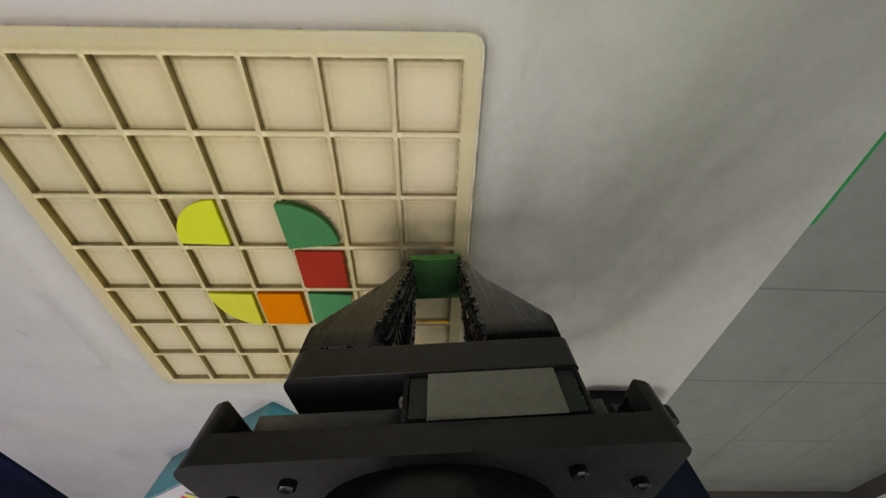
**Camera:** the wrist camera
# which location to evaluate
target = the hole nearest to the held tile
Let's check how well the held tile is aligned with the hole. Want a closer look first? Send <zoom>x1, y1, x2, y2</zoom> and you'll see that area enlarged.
<zoom>370, 190, 490, 310</zoom>
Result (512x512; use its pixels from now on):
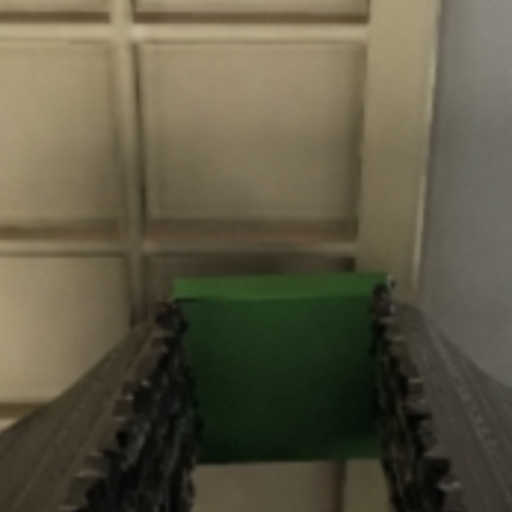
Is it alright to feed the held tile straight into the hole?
Not yet. Twist the held tile 2.5 deg clockwise, as seen from its rear end. Shift the held tile 4.5 mm left and 5.6 mm to the far side. Then slide it straight in.
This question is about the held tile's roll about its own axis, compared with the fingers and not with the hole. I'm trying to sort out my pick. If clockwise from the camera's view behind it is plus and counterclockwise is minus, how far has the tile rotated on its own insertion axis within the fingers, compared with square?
1.8°
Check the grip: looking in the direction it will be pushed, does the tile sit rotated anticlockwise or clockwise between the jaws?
It sits rotated clockwise between the jaws.
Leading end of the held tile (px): (284, 360)
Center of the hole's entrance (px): (251, 342)
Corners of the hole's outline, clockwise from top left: (142, 255), (357, 257), (349, 421), (153, 420)
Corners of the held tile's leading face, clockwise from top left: (173, 277), (389, 270), (387, 435), (189, 442)
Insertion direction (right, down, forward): [-0.01, -0.54, 0.84]
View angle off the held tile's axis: 37.1 deg
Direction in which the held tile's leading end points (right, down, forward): [-0.02, -0.53, 0.85]
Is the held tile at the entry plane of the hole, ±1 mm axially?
No
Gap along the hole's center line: 10.9 mm
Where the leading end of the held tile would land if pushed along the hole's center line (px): (285, 309)
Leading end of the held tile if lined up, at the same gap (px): (248, 393)
